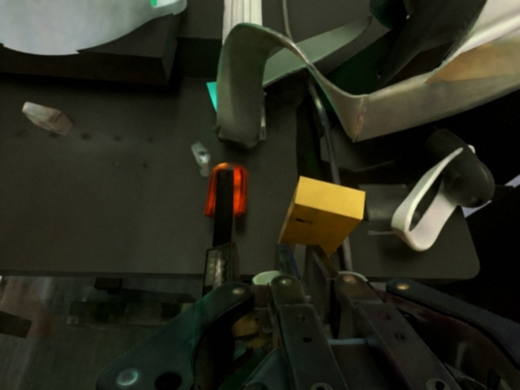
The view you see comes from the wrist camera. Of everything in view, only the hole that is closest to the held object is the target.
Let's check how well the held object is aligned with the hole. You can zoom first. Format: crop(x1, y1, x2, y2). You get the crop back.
crop(270, 180, 370, 280)
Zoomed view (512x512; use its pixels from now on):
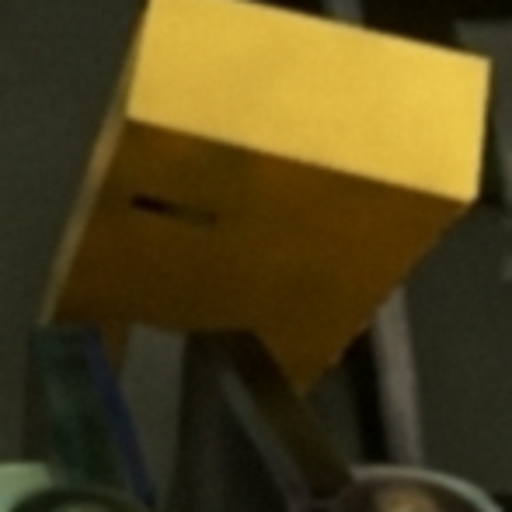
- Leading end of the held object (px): (165, 330)

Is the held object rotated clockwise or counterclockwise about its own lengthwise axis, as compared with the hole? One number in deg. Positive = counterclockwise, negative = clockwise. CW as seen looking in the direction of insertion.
-2.2
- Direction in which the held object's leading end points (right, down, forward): [0.22, -0.95, 0.21]

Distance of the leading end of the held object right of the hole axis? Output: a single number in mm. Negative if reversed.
1.5

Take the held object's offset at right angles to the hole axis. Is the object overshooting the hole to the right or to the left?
right
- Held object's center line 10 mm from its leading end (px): (146, 425)
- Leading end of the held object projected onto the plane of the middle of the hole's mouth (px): (190, 198)

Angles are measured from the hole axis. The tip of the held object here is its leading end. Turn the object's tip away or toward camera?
away

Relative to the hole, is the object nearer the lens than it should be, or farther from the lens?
Nearer

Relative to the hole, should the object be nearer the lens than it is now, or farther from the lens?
Farther
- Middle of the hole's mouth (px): (173, 210)
